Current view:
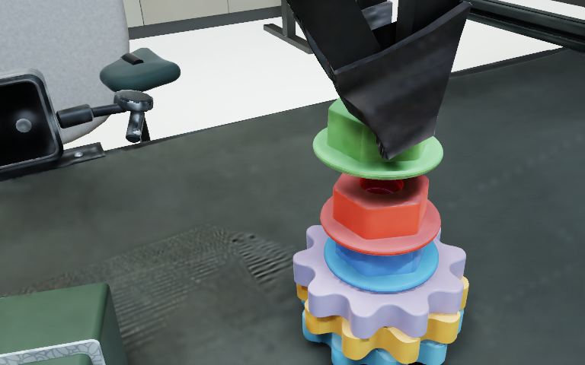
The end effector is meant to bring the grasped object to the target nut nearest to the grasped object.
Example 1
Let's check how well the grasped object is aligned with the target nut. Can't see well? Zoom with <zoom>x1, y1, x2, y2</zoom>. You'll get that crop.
<zoom>260, 80, 470, 290</zoom>
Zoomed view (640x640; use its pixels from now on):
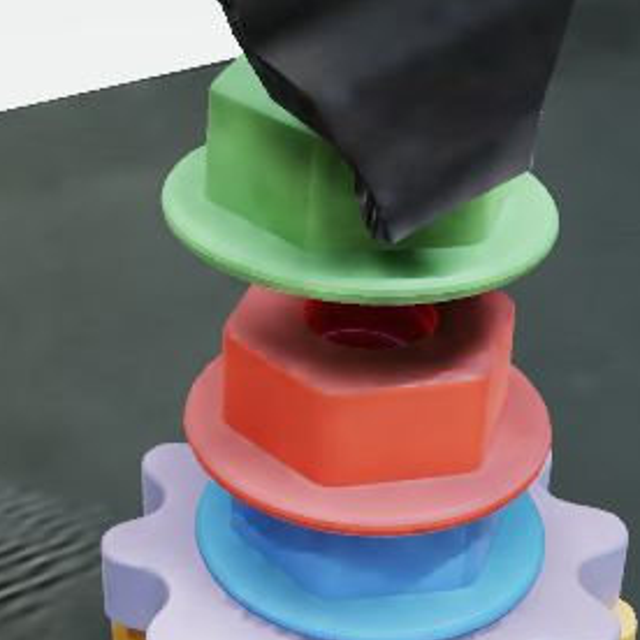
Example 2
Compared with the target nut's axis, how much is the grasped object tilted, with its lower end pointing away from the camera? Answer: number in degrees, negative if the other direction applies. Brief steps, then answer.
Lower end at (355, 216)
10 mm back along its center line: (365, 111)
If it were straight, that would be at (361, 113)
The difference has a component of 1.8 px further from the camera
At about 4.74 px/mm, that's 1.8 / 4.74 = 0.4 mm
Its top leans asin(0.4 / 10) = 2° that way, so its lower end points nearer to the camera
Final answer: -2
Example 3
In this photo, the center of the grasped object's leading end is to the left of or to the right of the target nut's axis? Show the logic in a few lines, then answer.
Lower end at (355, 216), target nut at (370, 311)
Gap along the axis ≈ 9.8 mm
Pushed straight on, it lands at (350, 311)
Its miss has a component of 19.9 px to the left
Scale that way ≈ 10.99 px/mm
Offset = 19.9 / 10.99 = 1.8 mm
Final answer: Left
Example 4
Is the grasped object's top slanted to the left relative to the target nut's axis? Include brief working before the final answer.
Lower end at (355, 216)
10 mm back along its center line: (365, 111)
If it were straight, that would be at (361, 113)
The difference has a component of 3.3 px to the right
At about 11.8 px/mm, that's 3.3 / 11.8 = 0.3 mm
Its top leans asin(0.3 / 10) = 2° that way, so its lower end points to the left
Final answer: No
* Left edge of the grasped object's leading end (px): (163, 202)
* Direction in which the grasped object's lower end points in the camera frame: [0.00, 0.87, 0.49]
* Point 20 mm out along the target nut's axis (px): (383, 111)
